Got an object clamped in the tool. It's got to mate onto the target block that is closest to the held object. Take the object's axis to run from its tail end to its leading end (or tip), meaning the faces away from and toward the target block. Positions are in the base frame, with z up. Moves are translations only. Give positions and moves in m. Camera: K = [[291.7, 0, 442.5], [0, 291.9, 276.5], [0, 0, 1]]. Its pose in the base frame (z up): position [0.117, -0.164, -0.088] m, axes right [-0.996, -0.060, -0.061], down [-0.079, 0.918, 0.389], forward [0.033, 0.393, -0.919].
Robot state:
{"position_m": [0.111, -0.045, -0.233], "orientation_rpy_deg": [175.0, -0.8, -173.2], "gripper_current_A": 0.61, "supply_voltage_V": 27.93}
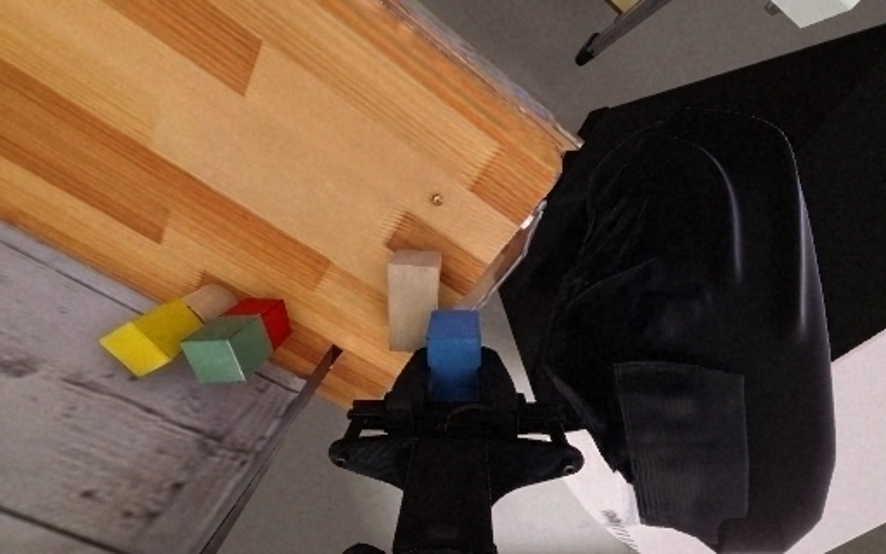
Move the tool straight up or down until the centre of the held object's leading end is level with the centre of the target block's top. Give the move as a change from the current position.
[0.000, 0.000, -0.001]
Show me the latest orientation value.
[175.0, -0.8, -173.2]
